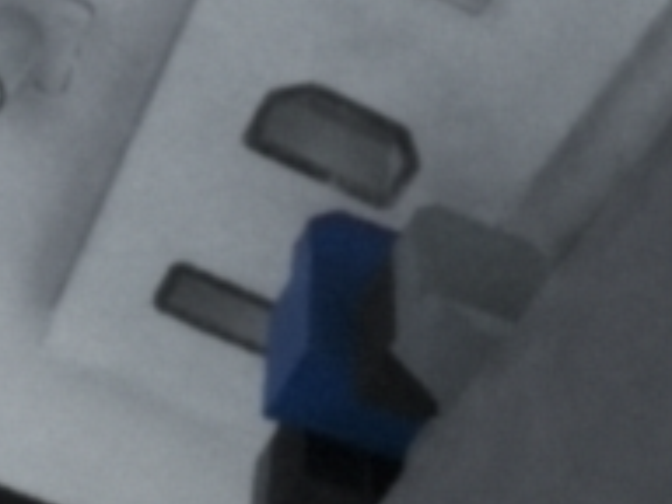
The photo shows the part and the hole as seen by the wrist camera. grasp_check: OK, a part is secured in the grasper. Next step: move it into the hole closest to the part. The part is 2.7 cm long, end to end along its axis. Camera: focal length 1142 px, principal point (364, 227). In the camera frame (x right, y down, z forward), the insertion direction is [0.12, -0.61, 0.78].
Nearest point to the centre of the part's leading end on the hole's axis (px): (320, 218)
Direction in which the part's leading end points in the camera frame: [-0.01, -0.65, 0.76]
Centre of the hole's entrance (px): (338, 143)
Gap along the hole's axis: 16.6 mm
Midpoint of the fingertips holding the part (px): (397, 344)
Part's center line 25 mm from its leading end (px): (372, 400)

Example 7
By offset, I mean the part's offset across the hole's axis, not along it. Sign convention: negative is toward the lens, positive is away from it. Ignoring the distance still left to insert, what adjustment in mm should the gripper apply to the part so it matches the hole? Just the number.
-3.1

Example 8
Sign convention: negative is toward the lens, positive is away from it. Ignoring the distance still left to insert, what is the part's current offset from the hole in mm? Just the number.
3.1

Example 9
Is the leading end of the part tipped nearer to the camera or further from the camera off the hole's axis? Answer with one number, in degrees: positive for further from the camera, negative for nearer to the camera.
-1

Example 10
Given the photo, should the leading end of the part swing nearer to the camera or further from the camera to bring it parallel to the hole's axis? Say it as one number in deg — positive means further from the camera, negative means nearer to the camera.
+1
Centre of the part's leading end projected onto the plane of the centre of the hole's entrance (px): (384, 172)
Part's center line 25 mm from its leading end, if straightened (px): (344, 393)
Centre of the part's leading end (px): (370, 248)
